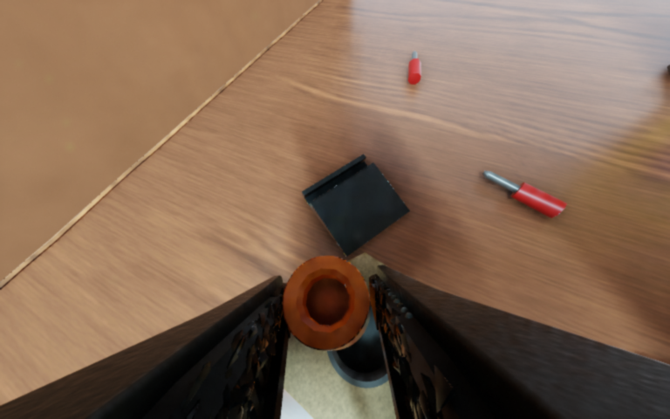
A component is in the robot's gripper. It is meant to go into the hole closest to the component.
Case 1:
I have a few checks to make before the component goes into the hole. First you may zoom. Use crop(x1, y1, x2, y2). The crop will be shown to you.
crop(230, 199, 450, 419)
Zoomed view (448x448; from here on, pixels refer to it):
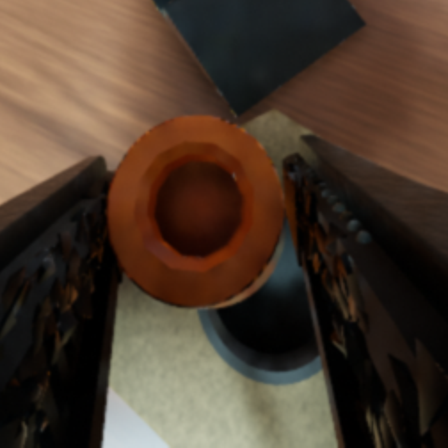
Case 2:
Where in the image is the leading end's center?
(209, 217)
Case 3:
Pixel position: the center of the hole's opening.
(272, 285)
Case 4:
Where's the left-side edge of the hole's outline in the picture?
(203, 284)
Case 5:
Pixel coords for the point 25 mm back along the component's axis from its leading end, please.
(196, 204)
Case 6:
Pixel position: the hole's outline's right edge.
(342, 285)
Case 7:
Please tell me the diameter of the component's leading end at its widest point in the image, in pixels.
167 px
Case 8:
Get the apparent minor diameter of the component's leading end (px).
151 px
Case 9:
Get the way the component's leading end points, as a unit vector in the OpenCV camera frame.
[0.07, 0.48, 0.88]
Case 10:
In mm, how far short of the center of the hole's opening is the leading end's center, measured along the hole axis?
Hard to tell when looking along the axis: roughly 13 to 25 mm. A look from the side would help.
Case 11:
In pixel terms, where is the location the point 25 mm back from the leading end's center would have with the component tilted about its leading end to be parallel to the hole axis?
(194, 207)
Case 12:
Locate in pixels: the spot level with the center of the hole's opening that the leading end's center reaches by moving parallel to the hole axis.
(217, 222)
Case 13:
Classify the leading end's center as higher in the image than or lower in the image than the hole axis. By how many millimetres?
Higher, 13 mm
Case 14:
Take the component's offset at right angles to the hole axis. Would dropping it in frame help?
Yes
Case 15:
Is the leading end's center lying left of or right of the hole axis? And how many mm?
Left, 12 mm
